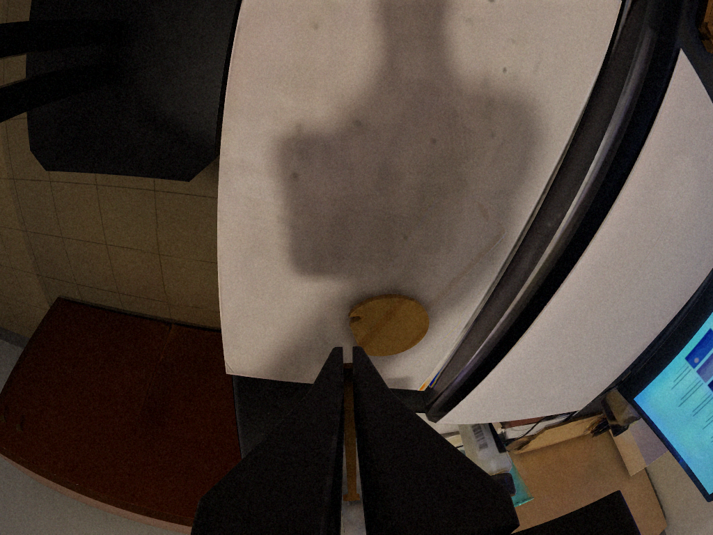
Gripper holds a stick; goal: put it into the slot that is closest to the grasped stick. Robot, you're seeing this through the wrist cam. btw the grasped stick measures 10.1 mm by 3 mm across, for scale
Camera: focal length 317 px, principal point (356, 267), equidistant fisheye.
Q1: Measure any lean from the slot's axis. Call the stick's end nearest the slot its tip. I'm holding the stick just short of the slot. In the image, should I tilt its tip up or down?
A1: Up
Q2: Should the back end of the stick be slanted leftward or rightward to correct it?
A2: It should be slanted leftward.
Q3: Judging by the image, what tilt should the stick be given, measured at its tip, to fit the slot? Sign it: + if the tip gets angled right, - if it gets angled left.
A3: 4°
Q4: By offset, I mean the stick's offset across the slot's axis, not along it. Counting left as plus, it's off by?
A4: 3.5 mm
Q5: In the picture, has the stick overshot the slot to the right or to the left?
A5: It has overshot to the left.
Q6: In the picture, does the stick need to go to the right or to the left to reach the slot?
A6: It needs to go to the right.
